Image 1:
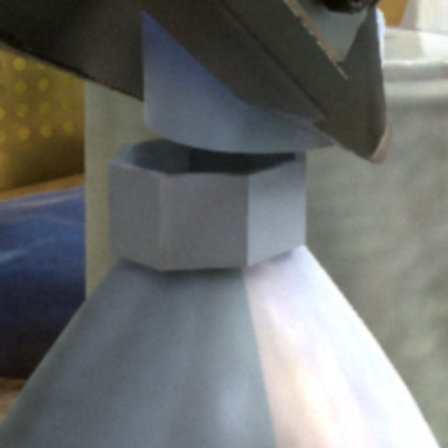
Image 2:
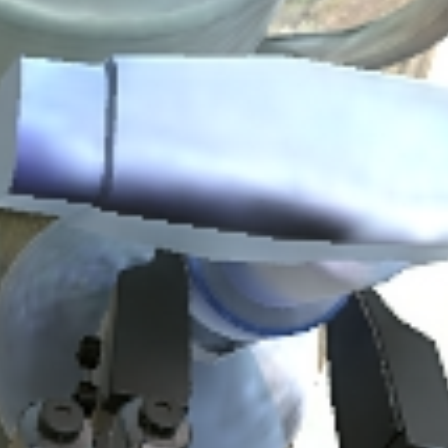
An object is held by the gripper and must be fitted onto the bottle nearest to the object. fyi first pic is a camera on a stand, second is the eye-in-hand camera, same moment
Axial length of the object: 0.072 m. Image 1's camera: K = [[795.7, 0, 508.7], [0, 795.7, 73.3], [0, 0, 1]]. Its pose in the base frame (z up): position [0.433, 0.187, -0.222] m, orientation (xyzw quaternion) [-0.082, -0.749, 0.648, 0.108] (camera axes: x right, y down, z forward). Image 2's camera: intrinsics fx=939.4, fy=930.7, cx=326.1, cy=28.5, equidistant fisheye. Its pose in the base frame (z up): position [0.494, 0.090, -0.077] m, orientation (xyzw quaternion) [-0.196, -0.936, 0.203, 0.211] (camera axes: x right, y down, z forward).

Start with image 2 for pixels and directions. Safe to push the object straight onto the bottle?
Not yet. Swing the object's rear end 4° left and 6° up in the image, pivoting on its leading end. Shift the object 5.1 mm left and 5.3 mm down in the image. Then push it straight on.
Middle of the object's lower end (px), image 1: x=267, y=113
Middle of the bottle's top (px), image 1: x=213, y=152
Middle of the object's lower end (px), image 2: x=251, y=257
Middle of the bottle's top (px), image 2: x=217, y=287
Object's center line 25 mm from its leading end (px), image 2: x=296, y=237
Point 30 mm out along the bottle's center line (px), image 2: x=257, y=249
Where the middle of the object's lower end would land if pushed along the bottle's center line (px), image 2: x=244, y=263
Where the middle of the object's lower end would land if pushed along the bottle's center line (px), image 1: x=266, y=148
